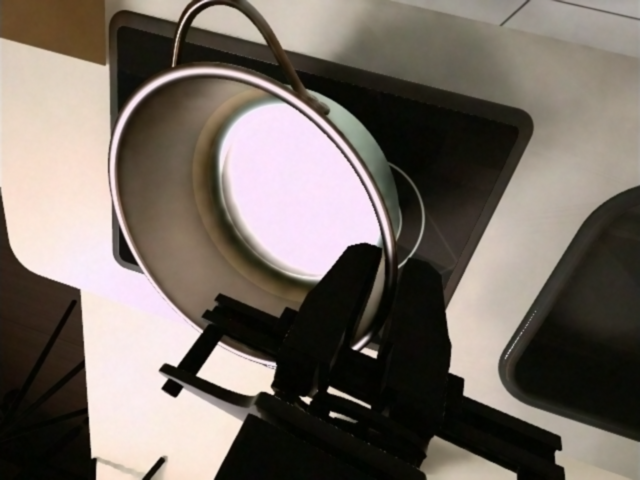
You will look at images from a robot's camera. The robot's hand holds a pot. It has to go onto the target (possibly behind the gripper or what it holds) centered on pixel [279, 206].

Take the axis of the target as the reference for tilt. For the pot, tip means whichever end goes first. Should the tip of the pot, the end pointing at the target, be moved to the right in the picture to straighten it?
No
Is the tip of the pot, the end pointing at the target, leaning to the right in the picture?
Yes
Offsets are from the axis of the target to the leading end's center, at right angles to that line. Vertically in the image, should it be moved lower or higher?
Lower
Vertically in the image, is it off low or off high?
High
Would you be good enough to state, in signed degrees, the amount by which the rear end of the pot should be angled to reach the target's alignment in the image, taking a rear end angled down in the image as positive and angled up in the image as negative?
-8°
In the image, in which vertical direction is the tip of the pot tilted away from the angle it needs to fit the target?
Up
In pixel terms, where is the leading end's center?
(293, 204)
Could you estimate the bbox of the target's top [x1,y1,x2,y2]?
[115, 23, 523, 356]
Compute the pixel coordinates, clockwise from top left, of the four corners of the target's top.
(115, 23), (523, 127), (413, 356), (118, 259)
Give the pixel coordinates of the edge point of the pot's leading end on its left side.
(219, 194)
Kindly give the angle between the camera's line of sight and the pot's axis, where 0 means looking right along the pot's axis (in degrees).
34
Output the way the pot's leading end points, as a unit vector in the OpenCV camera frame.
[0.37, -0.44, 0.82]
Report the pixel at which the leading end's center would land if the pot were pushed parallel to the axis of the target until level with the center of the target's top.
(314, 187)
